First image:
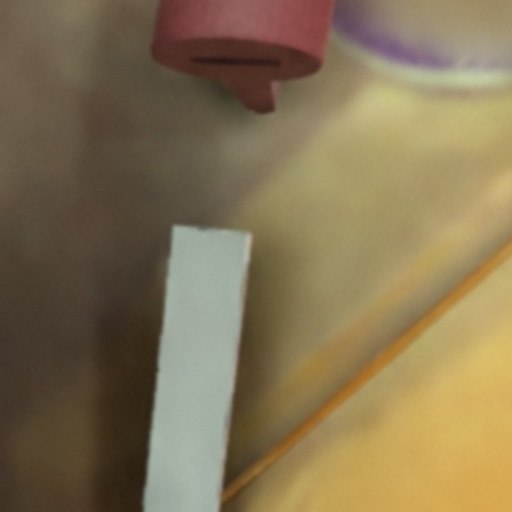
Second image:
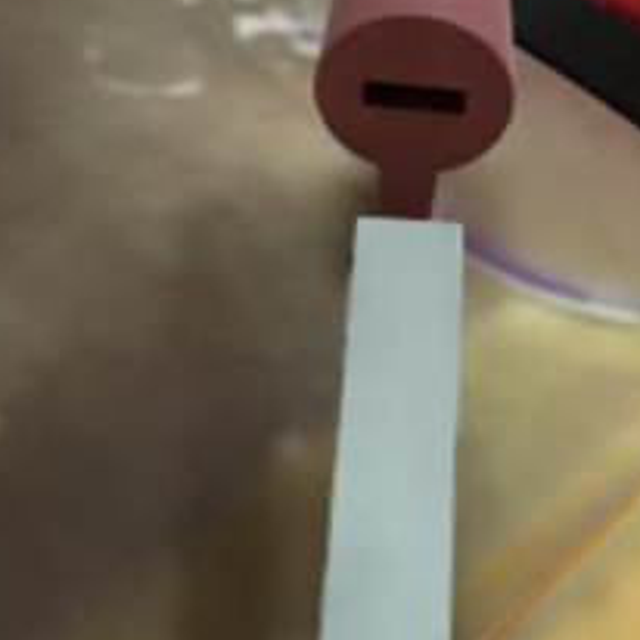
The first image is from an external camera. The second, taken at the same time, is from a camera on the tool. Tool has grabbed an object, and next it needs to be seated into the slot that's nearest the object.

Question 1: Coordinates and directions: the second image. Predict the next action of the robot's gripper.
Tilt the object's rear end 9° towards the camera, pivoting on its leading end. Roll it 2° clockwise, as seen from its rear end. Shift the object 2 mm towards the camera. Then push it straight in.
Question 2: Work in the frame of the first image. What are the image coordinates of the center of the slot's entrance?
(233, 61)
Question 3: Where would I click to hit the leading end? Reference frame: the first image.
(211, 228)
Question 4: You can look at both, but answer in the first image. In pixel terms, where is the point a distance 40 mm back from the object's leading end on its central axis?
(183, 477)
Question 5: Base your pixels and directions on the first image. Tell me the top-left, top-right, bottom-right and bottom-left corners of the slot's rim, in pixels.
(187, 56), (278, 59), (280, 66), (192, 63)
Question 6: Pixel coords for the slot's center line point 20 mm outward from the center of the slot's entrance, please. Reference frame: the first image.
(211, 195)
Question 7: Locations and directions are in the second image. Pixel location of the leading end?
(408, 225)
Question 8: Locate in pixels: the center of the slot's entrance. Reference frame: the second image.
(414, 97)
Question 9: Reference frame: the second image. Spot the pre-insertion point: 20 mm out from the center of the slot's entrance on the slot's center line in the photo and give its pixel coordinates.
(406, 186)
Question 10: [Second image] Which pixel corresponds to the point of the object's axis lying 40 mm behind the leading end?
(389, 541)
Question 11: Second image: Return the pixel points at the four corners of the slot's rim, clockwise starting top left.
(361, 80), (468, 91), (465, 115), (360, 105)
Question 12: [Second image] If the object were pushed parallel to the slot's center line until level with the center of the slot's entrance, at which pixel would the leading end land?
(416, 112)
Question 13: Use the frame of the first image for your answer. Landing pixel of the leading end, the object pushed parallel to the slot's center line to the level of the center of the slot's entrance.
(238, 65)
